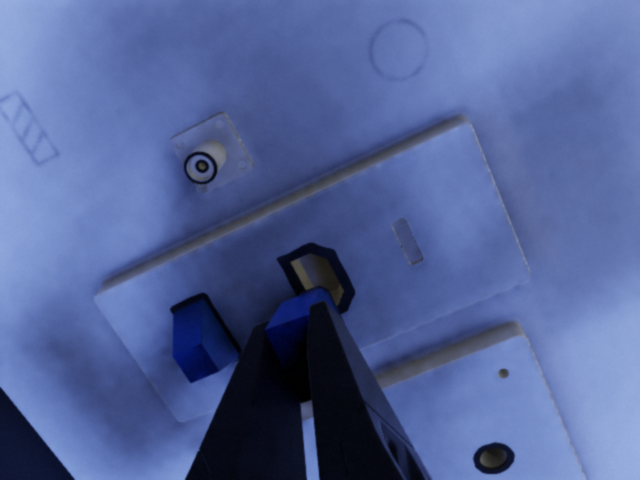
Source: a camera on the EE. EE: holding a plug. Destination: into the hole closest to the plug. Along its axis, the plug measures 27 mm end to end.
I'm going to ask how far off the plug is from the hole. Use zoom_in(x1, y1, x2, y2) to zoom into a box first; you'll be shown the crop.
zoom_in(200, 200, 400, 400)
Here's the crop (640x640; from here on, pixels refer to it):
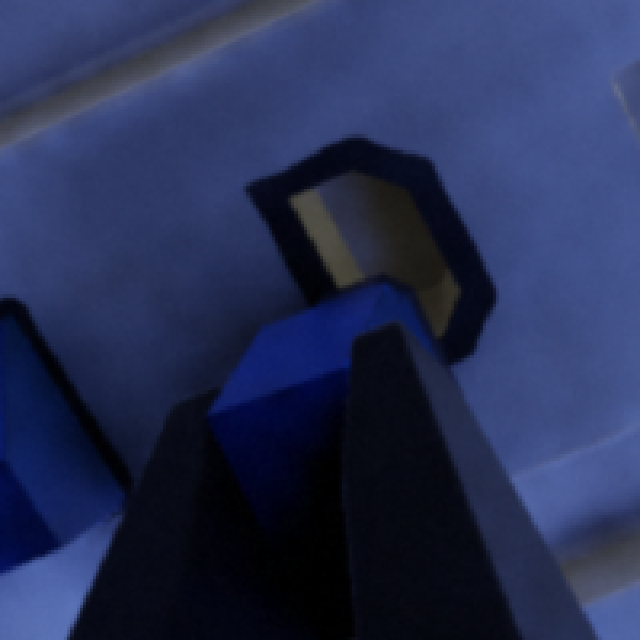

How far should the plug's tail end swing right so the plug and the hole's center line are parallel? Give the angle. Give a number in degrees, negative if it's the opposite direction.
11

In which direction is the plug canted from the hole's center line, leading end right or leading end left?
Right

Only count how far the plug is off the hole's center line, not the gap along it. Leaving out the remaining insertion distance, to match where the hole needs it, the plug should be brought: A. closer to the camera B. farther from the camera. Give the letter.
A

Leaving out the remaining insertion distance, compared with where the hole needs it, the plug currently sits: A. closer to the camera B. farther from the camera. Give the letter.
B

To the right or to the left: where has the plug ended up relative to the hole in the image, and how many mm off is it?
To the right, 1.9 mm

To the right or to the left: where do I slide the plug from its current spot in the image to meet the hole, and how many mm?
To the left, 1.9 mm

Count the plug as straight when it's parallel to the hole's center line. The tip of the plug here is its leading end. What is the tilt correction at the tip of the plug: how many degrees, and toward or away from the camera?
3° toward the camera

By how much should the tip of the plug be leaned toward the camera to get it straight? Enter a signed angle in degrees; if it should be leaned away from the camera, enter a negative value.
3°

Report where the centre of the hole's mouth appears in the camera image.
(381, 266)

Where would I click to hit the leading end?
(401, 362)

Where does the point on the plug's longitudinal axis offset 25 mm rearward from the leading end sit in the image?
(338, 501)

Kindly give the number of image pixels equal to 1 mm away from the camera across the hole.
10.2

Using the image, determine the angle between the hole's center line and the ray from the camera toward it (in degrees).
25 degrees

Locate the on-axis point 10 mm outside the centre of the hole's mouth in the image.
(380, 317)

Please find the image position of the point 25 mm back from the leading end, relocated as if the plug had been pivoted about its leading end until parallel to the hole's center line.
(399, 520)

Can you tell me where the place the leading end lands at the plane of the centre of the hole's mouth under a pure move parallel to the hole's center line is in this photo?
(401, 339)
